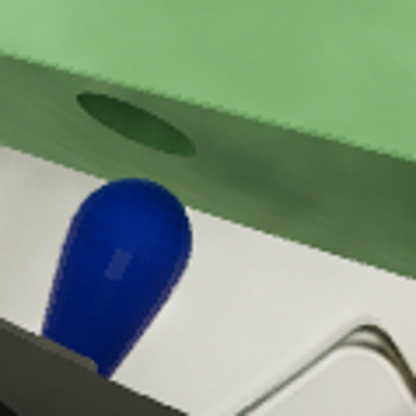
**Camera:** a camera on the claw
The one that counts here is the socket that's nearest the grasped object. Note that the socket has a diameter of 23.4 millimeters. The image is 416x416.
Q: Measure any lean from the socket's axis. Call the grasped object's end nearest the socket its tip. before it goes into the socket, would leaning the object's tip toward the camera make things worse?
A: yes
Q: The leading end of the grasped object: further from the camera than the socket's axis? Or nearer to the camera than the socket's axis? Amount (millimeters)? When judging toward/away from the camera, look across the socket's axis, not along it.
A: Hard to tell from this view: somewhere between 12.0 mm nearer and 1.0 mm nearer. A closer look or another angle would help.
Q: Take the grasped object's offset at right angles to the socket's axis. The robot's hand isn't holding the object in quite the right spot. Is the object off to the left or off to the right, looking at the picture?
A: It's off to the right.
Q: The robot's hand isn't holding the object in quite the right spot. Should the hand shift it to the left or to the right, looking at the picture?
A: It should shift it to the left.
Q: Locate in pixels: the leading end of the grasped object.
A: x=157, y=183
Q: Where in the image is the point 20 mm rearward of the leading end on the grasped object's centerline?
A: x=107, y=289
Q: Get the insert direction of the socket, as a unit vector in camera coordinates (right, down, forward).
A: [0.43, -0.86, 0.26]
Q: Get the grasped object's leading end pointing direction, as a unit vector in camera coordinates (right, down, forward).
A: [0.41, -0.91, 0.02]
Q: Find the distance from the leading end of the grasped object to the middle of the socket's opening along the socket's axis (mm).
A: 9.1
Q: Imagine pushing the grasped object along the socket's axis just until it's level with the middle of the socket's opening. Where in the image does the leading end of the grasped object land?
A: x=179, y=136
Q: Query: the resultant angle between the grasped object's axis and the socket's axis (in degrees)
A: 15
